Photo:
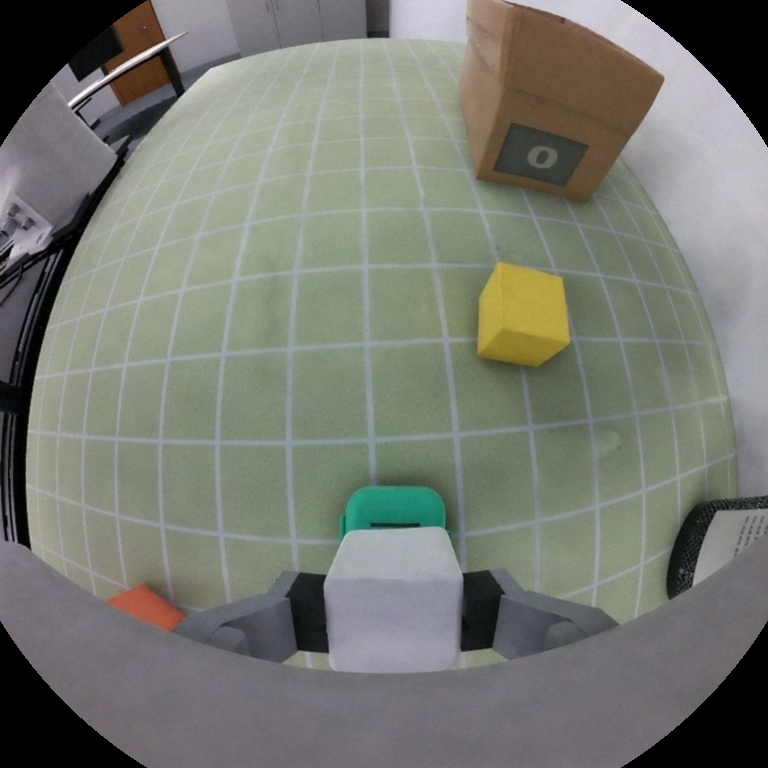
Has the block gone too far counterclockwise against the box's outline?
Yes
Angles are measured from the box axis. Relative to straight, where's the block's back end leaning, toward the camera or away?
It's leaning away from the camera.
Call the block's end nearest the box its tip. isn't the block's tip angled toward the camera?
yes
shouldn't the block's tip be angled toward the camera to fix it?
no
